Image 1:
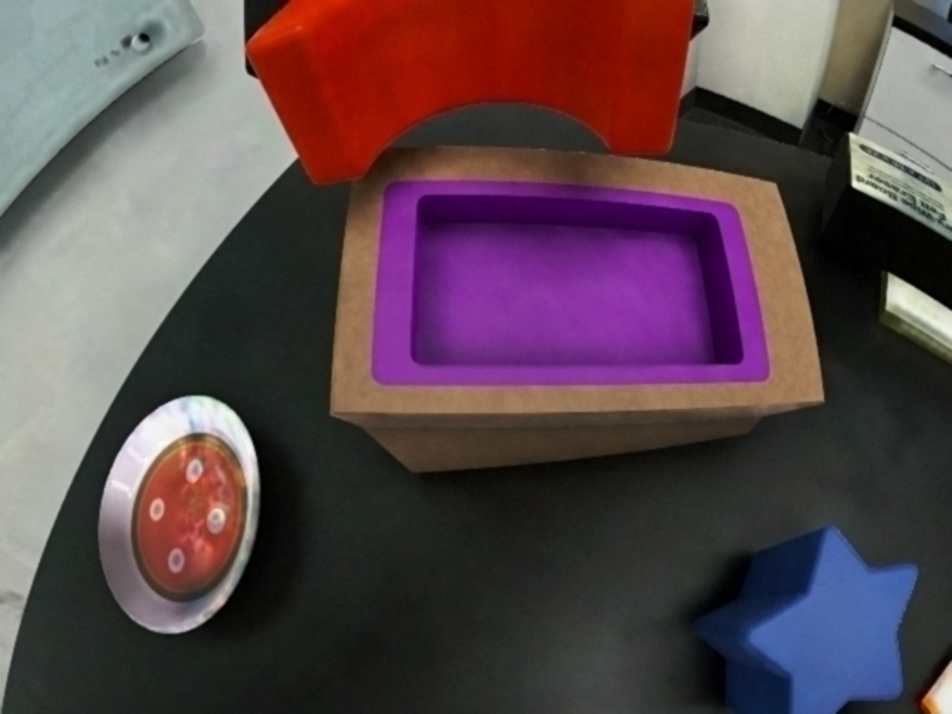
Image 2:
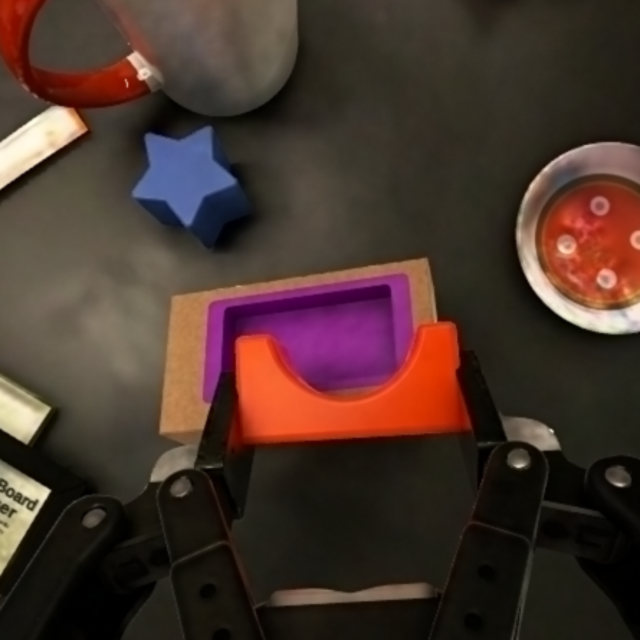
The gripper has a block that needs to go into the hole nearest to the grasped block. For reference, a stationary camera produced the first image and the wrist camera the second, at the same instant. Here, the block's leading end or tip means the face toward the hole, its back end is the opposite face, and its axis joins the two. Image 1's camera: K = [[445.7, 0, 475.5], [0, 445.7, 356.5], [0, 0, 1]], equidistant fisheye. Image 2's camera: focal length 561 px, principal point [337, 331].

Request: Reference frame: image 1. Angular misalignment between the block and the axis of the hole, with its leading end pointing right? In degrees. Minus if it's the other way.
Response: 13
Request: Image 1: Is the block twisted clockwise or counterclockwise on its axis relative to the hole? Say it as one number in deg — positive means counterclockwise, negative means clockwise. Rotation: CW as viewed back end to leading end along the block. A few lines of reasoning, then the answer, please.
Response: Across its leading end, its midline runs from [331, 141] to [649, 111]
Matched to the hole, that would run from [331, 142] to [649, 110]
So it's rolled about 1° clockwise
Answer: -1
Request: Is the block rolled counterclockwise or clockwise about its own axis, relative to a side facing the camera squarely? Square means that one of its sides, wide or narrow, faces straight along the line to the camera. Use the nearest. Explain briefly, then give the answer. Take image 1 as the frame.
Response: Across its leading end, its midline runs from [331, 141] to [649, 111]
Square to the camera, that would run from [329, 148] to [645, 105]
So it's rolled about 4° clockwise
Answer: Clockwise
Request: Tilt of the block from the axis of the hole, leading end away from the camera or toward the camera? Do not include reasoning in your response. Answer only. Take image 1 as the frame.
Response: Toward
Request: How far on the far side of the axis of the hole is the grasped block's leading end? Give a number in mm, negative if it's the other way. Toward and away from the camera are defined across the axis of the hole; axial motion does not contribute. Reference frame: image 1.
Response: 18.3
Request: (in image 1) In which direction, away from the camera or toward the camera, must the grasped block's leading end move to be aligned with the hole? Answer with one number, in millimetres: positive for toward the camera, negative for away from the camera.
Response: 18.3
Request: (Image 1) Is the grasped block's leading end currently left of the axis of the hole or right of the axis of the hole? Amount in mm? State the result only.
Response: Left, 26.5 mm
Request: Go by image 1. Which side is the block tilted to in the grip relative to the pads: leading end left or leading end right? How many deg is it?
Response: Right, 1°
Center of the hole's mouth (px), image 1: [588, 275]
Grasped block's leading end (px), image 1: [486, 117]
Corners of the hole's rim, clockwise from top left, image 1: [417, 194], [716, 213], [744, 364], [409, 365]
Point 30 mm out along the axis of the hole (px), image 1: [646, 186]
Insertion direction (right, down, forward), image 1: [-0.03, 0.23, 0.97]
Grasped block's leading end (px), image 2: [351, 388]
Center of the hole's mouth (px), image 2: [304, 338]
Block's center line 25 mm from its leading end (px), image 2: [348, 383]
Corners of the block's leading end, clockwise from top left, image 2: [256, 348], [443, 336], [451, 428], [259, 440]
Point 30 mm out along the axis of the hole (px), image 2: [276, 305]
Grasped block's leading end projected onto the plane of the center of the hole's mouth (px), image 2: [361, 399]
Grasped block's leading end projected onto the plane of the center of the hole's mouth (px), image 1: [482, 164]
